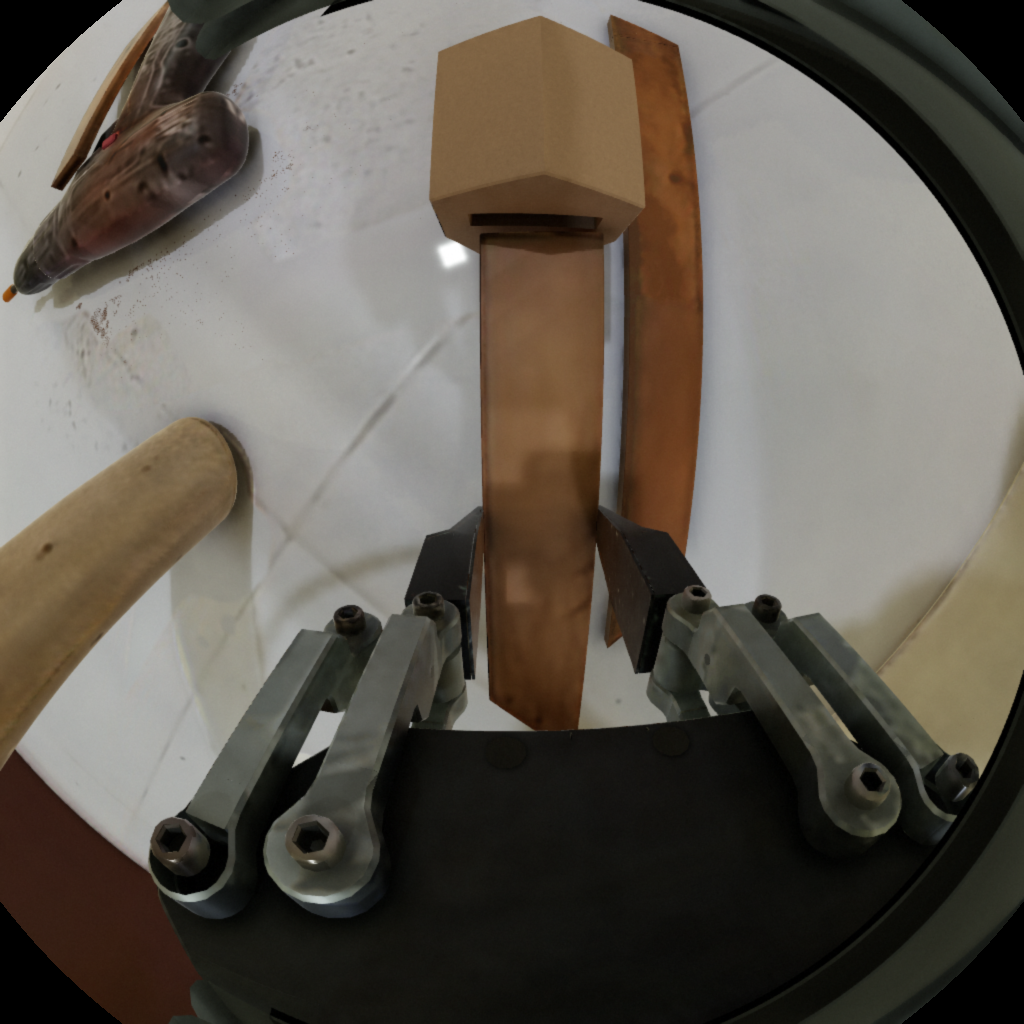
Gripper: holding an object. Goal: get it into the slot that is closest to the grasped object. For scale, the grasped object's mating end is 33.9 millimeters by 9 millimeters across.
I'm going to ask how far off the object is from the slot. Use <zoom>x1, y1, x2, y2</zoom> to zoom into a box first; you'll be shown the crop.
<zoom>220, 80, 750, 610</zoom>
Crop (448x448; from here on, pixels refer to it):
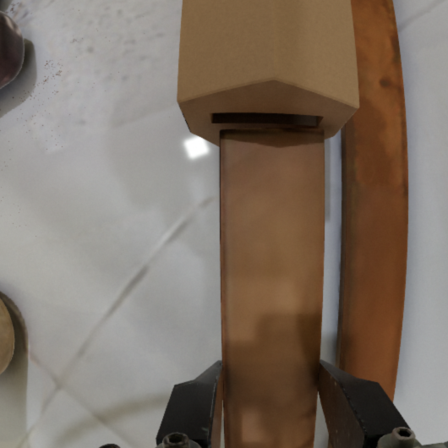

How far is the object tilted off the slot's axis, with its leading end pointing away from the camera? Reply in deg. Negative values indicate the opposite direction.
-1

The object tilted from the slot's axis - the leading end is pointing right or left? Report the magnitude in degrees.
0°

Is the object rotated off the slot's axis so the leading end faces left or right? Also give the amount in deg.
0°

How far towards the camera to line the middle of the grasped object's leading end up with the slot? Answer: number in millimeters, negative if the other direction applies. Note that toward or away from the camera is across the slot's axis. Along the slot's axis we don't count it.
6.5

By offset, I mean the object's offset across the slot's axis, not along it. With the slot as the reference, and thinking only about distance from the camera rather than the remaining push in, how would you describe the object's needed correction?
Closer to the camera

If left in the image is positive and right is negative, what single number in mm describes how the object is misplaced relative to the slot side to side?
-1.7 mm

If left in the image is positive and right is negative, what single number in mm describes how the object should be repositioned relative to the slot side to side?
+1.7 mm
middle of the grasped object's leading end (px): [271, 129]
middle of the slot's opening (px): [266, 118]
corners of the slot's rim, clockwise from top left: [209, 113], [324, 116], [317, 126], [211, 123]
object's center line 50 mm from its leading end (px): [272, 274]
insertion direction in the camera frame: [0.00, -0.96, -0.29]
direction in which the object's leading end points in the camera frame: [-0.01, -0.95, -0.32]
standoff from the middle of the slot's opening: 1.9 mm
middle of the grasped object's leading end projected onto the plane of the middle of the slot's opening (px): [271, 124]
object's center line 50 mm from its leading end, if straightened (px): [271, 274]
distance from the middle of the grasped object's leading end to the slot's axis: 6.7 mm
